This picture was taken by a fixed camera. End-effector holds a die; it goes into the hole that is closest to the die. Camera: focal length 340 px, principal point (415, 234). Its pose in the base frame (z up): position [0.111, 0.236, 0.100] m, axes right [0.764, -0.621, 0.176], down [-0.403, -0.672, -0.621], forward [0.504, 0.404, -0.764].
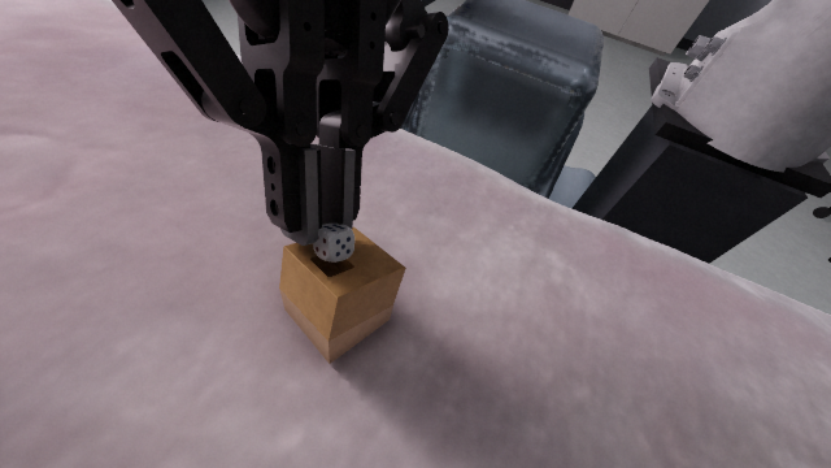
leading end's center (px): (333, 256)
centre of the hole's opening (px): (332, 263)
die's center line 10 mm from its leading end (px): (334, 233)
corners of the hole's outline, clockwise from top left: (309, 258), (335, 250), (355, 267), (329, 277)
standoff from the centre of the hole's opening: 3.5 mm
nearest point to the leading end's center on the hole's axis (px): (333, 256)
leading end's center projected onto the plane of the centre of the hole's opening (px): (332, 262)

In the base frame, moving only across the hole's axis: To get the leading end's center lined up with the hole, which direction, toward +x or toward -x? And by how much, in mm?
-x, 0.1 mm

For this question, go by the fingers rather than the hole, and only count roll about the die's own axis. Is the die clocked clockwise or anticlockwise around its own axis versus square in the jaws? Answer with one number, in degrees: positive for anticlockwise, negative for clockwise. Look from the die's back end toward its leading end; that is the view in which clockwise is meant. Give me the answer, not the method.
-1

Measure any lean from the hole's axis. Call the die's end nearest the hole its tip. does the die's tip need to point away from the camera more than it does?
yes

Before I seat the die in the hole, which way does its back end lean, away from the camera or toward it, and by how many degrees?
Away from the camera, by 13 degrees.

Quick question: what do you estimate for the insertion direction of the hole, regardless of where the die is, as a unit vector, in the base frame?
[-0.30, -0.19, -0.94]

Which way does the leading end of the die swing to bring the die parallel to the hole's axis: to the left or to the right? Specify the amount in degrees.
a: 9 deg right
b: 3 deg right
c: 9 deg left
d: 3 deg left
c

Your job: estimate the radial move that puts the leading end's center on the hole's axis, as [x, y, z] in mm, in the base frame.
[-0.1, -0.2, 0.1]

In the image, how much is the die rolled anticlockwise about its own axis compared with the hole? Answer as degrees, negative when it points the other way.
-3

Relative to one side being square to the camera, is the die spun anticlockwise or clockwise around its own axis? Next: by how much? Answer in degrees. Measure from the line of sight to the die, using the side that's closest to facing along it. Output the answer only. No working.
anticlockwise, 35 deg

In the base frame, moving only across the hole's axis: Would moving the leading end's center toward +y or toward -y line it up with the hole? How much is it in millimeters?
-y, 0.2 mm
